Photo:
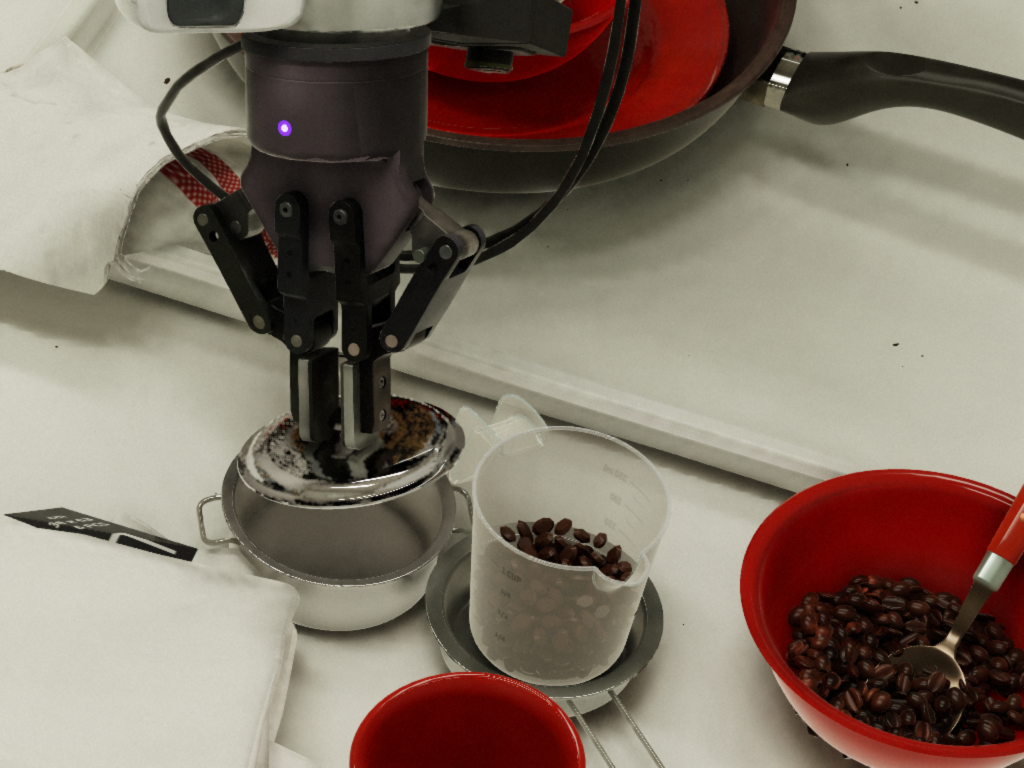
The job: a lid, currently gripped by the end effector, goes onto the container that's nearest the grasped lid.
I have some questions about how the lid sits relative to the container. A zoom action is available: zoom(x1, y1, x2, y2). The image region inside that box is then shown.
zoom(120, 300, 520, 700)
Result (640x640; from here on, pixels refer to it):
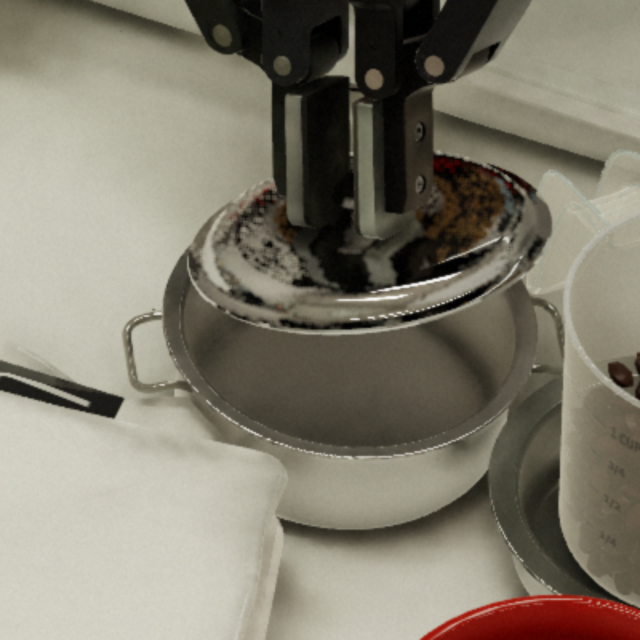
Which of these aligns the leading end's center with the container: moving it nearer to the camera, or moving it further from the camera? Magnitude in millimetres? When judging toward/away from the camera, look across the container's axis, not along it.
nearer, 8.7 mm
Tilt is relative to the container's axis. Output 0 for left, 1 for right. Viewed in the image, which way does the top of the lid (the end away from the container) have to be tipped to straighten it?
1
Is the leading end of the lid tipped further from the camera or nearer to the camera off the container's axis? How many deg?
nearer, 15.7 degrees
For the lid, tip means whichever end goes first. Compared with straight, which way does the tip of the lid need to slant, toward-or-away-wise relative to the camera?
Away from the camera
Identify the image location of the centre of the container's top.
(350, 320)
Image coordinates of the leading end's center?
(370, 244)
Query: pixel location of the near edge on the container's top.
(333, 458)
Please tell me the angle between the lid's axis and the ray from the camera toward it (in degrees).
62.1 degrees
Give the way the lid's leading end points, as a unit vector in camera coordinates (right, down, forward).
[0.10, 0.88, 0.46]
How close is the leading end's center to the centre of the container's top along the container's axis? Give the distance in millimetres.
20.8 mm
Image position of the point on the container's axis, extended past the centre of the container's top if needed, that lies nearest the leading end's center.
(357, 265)
